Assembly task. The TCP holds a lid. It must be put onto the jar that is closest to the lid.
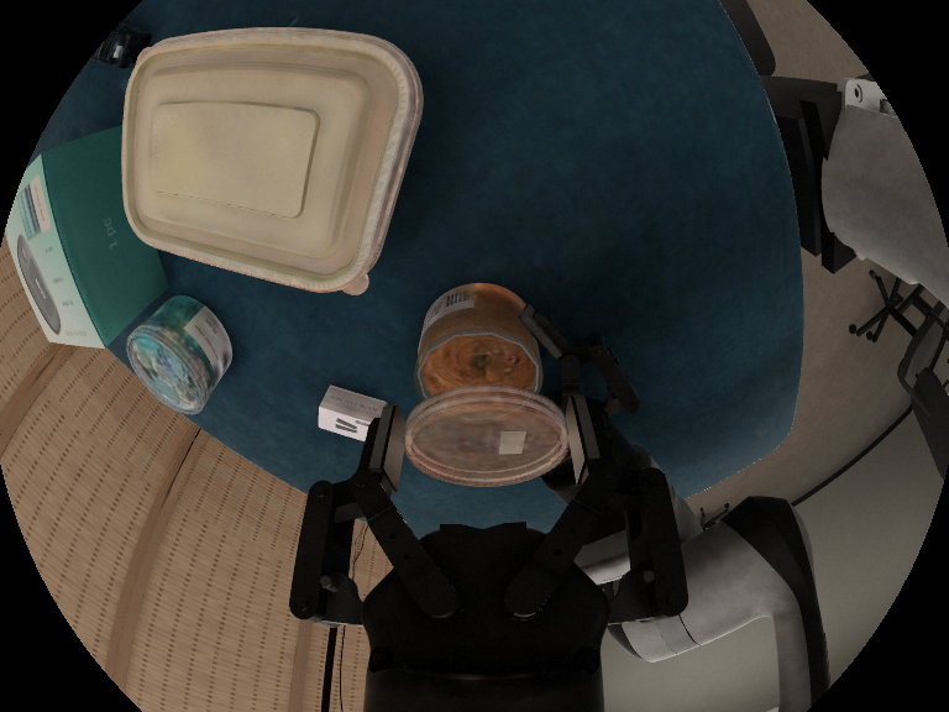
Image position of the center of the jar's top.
(478, 382)
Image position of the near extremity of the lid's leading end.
(486, 383)
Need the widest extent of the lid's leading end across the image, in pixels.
161 px
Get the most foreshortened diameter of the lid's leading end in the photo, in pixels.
87 px
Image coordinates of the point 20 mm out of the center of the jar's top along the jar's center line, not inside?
(478, 405)
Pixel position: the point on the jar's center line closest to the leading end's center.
(479, 441)
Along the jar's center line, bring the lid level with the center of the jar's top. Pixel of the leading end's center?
(484, 376)
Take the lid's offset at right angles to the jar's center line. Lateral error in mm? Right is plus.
4.0 mm
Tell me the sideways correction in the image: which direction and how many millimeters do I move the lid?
Left, 4.0 mm
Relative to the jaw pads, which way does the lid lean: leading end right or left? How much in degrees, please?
0°
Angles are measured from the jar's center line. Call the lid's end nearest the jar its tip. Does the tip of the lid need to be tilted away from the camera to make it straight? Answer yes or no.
yes
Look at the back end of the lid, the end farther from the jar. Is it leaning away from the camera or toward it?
Away
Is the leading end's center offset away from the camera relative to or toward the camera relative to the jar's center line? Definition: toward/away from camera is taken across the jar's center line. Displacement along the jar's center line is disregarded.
Toward
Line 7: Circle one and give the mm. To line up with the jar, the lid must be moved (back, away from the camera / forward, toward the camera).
Back, away from the camera, 5.0 mm
